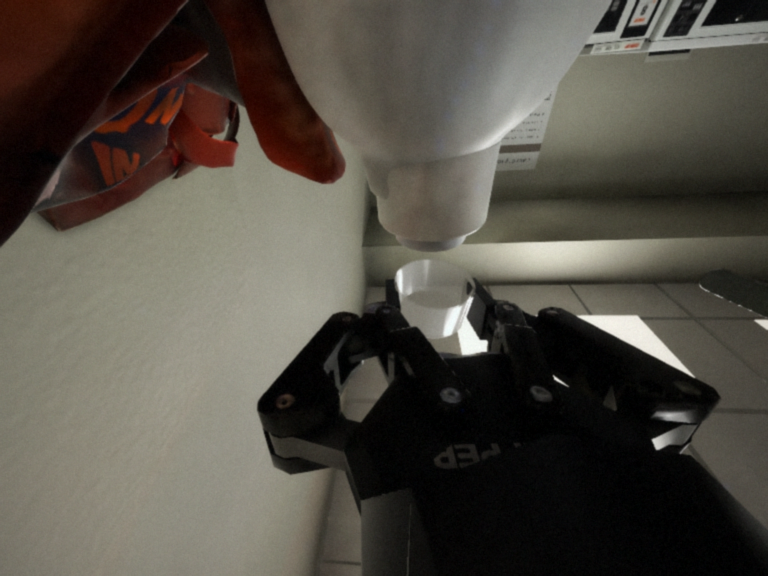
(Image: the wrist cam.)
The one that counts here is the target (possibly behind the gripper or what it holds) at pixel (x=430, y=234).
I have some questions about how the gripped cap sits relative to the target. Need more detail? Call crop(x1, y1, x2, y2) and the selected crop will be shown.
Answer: crop(370, 190, 520, 340)
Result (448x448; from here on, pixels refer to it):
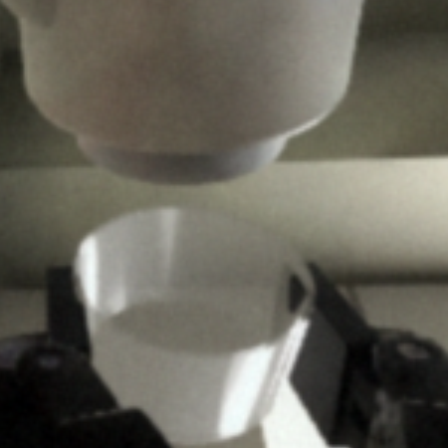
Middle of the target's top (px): [179, 131]
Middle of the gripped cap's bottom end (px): [192, 272]
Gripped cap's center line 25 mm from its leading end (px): [178, 363]
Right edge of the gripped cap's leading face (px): [315, 284]
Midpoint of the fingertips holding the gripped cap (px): [175, 301]
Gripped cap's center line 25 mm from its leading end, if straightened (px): [186, 365]
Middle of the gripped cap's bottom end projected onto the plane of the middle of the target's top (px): [198, 180]

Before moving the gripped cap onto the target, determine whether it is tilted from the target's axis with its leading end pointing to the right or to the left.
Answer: Right

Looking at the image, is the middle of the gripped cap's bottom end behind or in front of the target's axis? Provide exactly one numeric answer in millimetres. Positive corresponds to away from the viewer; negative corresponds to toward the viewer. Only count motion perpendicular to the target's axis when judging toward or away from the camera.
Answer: -17.9
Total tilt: 4 degrees
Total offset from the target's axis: 18.3 mm
